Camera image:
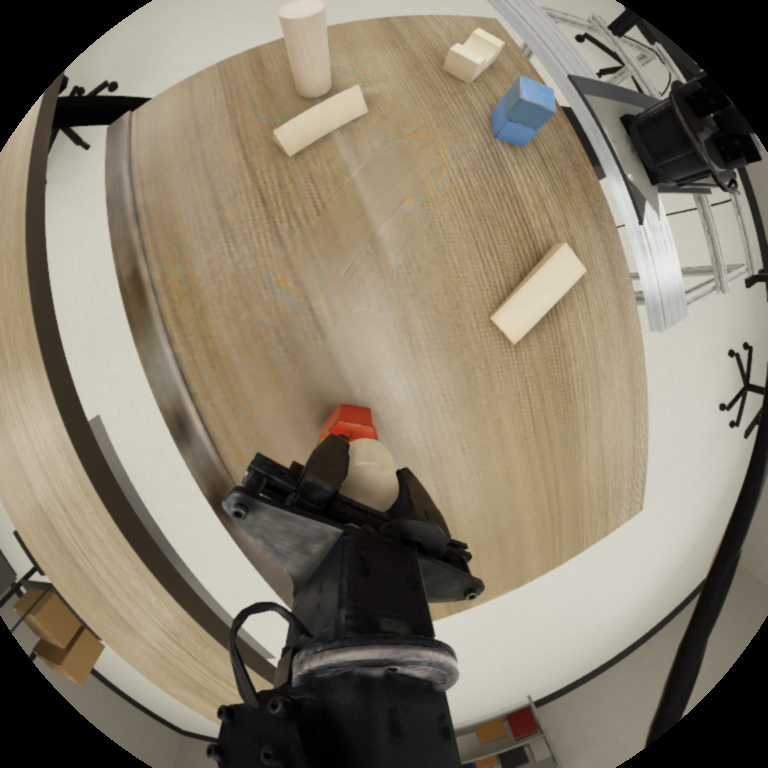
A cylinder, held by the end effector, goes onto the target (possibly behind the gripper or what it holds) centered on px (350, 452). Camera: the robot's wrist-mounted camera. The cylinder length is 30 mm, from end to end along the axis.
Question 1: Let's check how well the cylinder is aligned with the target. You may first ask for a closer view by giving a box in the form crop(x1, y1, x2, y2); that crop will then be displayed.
crop(290, 370, 440, 520)
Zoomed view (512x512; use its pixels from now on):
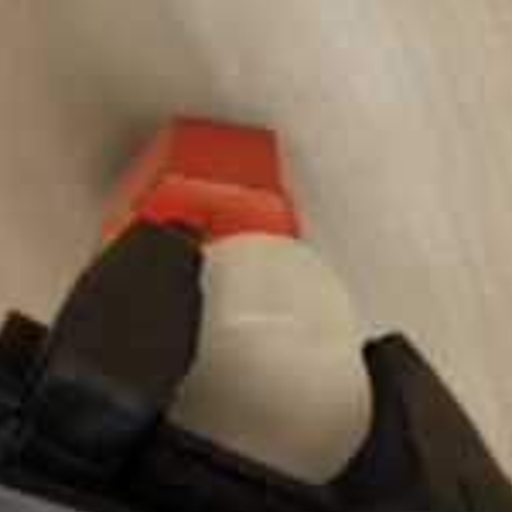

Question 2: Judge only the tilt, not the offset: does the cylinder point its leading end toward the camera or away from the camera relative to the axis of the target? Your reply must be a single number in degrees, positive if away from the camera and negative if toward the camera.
0

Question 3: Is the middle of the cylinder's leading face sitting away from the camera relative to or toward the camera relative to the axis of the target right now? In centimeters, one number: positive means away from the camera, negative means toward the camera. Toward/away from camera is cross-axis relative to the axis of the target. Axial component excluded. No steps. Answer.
-0.31

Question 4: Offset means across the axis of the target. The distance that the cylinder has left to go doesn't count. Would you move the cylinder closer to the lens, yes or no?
No

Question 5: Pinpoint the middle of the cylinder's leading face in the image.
(255, 317)

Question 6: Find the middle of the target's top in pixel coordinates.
(204, 280)

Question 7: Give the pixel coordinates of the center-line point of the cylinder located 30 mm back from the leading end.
(262, 414)

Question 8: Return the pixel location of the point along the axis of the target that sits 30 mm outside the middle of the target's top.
(201, 358)

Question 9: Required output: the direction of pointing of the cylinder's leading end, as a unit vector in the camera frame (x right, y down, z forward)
[-0.09, -0.20, 0.98]

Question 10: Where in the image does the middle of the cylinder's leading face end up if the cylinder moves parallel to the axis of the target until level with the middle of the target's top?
(252, 264)
